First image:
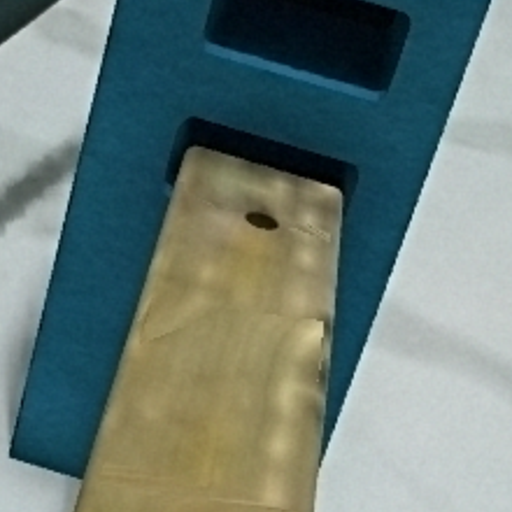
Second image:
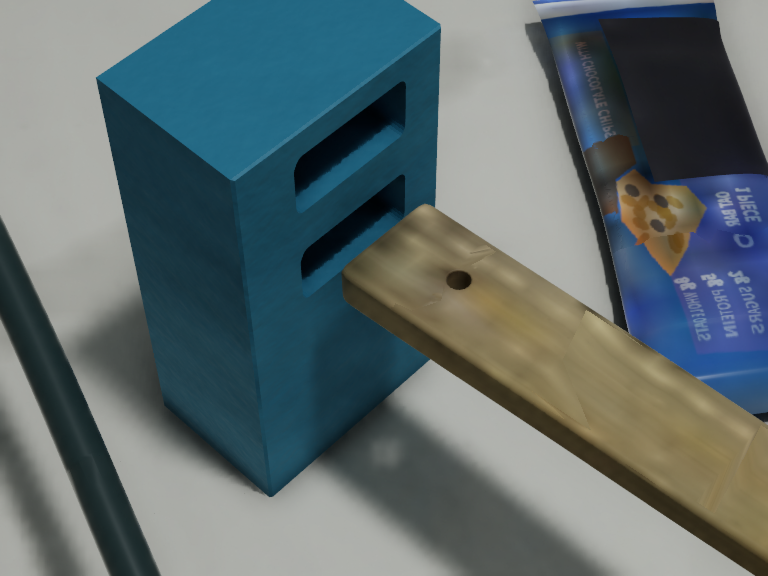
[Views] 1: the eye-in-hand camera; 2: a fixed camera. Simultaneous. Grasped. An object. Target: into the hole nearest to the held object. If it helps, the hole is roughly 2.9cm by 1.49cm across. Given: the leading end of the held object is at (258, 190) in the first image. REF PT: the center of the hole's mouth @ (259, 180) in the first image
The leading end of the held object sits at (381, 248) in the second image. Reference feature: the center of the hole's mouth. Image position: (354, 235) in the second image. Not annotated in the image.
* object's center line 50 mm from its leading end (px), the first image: (218, 373)
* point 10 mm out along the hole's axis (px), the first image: (251, 210)
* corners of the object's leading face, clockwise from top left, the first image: (189, 139), (344, 185), (325, 240), (174, 195)
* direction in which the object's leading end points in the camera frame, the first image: [0.12, -0.40, 0.91]
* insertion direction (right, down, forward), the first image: [0.14, -0.42, 0.90]
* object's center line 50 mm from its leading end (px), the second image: (584, 390)
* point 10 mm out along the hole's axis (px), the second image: (391, 263)
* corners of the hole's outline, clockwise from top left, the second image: (299, 253), (405, 170), (404, 219), (303, 301)
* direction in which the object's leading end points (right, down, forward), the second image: [-0.73, -0.52, 0.44]
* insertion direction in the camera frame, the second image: [-0.72, -0.55, 0.42]
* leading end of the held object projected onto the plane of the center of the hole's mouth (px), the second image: (354, 228)
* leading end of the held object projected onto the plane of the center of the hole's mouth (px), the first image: (263, 169)
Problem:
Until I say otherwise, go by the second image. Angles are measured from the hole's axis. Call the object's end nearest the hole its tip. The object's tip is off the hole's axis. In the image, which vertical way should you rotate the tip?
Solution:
Up
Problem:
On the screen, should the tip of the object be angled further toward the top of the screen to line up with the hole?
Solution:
Yes
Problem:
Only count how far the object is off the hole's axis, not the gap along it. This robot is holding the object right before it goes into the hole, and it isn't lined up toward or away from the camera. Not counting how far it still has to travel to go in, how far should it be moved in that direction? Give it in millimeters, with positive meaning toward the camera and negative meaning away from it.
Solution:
-2 mm
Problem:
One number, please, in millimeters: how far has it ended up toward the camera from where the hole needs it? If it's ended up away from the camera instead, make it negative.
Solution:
+2 mm
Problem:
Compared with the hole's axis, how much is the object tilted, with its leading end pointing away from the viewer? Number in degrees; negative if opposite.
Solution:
1
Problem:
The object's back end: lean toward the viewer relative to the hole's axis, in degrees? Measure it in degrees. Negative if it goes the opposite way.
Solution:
1
